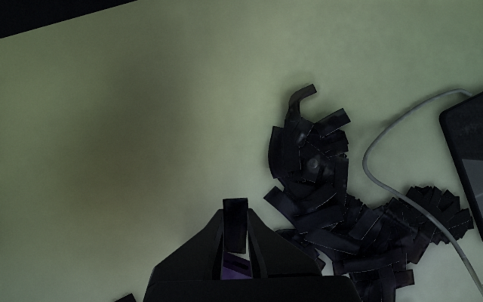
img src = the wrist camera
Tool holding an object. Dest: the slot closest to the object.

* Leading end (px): (234, 252)
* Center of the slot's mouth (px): (236, 263)
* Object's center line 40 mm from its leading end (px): (236, 208)
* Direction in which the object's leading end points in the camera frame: [-0.04, 0.88, 0.48]
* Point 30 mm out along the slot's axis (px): (249, 229)
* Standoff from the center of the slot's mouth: 3 mm
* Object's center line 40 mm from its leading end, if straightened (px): (252, 207)
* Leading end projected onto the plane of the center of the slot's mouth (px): (233, 255)

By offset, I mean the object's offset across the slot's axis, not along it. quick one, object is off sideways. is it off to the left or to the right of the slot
to the left

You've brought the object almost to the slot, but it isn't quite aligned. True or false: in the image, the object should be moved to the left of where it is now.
False

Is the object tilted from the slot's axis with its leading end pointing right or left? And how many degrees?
Right, 12 degrees

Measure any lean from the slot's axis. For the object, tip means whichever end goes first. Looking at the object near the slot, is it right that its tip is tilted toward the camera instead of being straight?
No

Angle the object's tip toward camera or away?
toward

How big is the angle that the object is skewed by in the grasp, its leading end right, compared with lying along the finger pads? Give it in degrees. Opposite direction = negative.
-3

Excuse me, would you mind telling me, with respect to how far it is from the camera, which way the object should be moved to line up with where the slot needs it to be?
Nearer the camera

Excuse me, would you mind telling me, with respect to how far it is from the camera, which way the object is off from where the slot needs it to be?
Too far from the camera
